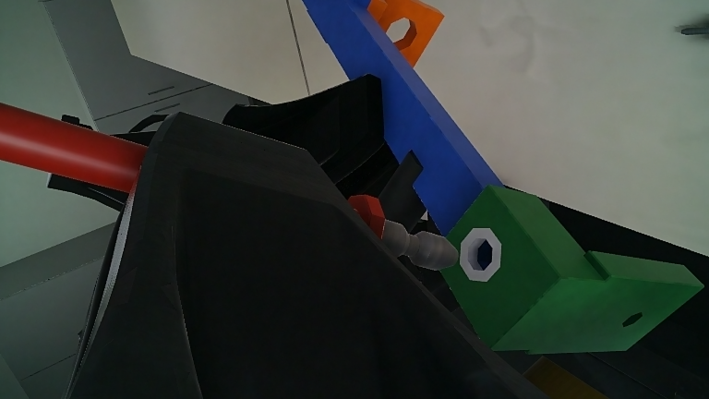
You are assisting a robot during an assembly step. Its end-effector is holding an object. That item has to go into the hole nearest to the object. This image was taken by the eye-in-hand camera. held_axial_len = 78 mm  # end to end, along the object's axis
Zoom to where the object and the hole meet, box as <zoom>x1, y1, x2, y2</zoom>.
<zoom>350, 109, 640, 399</zoom>
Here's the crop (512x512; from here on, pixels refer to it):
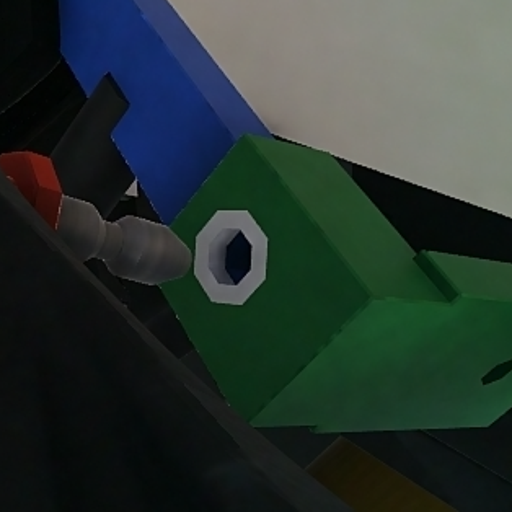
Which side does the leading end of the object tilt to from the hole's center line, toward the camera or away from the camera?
Toward
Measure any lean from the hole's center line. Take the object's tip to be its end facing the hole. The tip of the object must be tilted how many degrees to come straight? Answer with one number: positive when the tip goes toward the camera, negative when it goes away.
-6°
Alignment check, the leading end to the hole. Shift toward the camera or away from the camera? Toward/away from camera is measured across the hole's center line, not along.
Away
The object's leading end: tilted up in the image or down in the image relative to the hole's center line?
Down
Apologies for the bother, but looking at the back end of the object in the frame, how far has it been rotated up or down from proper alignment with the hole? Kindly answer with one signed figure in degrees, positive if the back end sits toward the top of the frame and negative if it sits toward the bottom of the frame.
+7°
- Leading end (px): (182,262)
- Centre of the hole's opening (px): (230,256)
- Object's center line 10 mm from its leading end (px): (102,239)
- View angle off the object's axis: 51°
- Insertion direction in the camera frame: [0.81, 0.14, 0.57]
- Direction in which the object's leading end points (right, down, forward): [0.85, 0.26, 0.46]
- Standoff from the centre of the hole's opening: 17.2 mm
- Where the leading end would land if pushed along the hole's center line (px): (293,274)
